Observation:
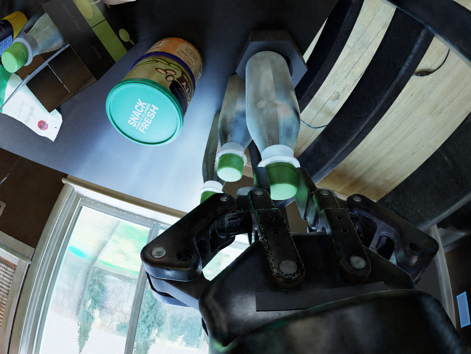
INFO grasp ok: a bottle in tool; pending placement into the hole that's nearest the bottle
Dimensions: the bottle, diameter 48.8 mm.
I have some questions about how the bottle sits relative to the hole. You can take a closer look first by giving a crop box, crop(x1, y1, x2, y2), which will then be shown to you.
crop(180, 0, 400, 220)
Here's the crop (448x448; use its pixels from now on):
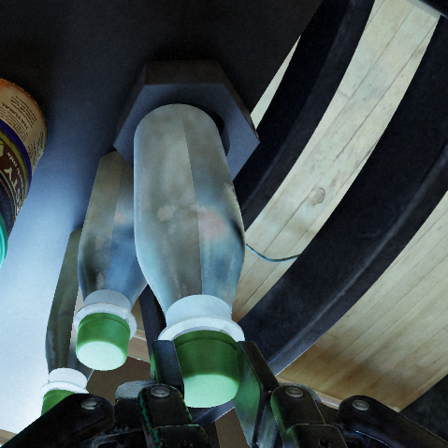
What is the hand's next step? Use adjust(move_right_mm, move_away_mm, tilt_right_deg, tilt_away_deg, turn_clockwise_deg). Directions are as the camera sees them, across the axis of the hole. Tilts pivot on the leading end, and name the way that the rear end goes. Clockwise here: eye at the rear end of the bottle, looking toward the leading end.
adjust(5.6, 2.7, -3, -4, 0)
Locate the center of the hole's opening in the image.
(186, 142)
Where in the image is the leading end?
(176, 141)
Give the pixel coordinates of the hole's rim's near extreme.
(184, 102)
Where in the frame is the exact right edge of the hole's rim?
(230, 141)
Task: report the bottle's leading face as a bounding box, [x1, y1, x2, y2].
[134, 104, 219, 175]
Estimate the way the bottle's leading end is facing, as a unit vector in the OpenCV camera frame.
[0.03, -0.83, 0.56]
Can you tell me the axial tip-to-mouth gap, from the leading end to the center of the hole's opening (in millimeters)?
3.9
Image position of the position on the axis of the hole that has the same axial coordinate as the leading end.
(187, 145)
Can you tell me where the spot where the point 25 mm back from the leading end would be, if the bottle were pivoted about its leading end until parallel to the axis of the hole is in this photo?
(177, 161)
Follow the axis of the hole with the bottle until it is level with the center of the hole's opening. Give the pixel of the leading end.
(176, 138)
